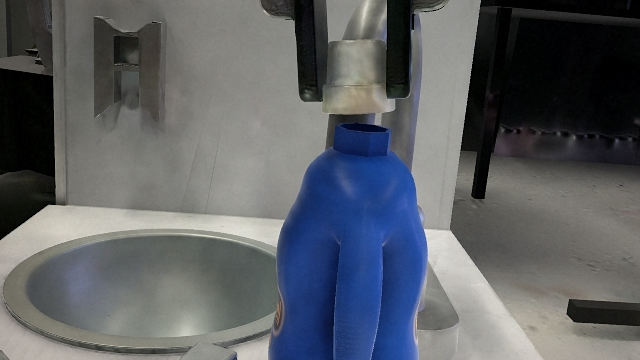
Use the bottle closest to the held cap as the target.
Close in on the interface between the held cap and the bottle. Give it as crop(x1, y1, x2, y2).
crop(280, 0, 430, 150)
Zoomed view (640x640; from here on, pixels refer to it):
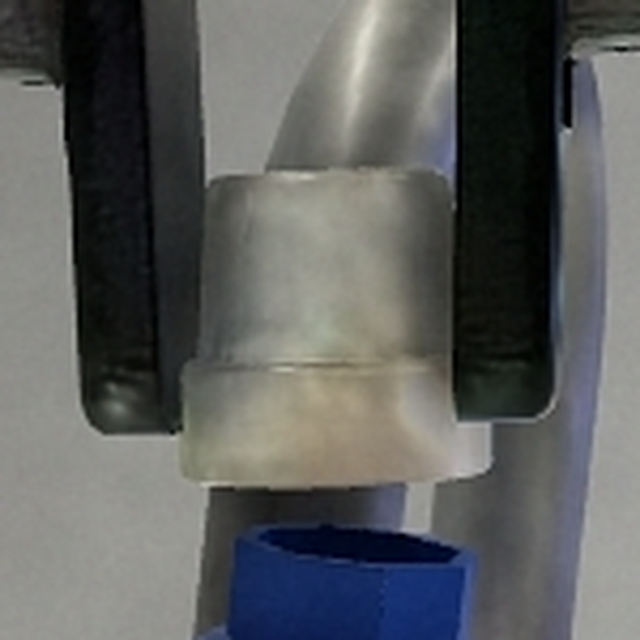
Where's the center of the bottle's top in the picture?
(357, 543)
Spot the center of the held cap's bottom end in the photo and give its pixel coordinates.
(335, 474)
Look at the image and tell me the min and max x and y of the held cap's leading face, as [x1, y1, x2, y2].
[180, 459, 492, 491]
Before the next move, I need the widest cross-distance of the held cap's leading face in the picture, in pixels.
312
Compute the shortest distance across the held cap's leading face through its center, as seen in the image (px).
32
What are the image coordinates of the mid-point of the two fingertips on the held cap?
(329, 414)
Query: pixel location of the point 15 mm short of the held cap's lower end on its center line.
(331, 283)
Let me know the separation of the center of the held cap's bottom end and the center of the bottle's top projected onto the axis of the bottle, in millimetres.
5.3
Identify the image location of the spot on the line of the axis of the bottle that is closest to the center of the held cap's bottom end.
(363, 477)
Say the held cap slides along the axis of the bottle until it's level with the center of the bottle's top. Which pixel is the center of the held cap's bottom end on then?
(328, 540)
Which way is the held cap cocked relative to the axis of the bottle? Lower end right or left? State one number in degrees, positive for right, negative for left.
6
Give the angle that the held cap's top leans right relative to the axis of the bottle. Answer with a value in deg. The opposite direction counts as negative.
-6
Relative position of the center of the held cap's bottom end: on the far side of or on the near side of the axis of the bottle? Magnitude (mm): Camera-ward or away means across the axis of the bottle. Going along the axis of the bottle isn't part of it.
Can't tell exactly from this view: somewhere between 5.0 mm to the near side and 5.0 mm to the far side. I'd look again from closer, or from another side.
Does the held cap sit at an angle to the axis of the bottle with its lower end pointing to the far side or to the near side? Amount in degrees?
1° to the near side
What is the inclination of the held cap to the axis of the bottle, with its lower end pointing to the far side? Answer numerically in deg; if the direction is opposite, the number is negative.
-1
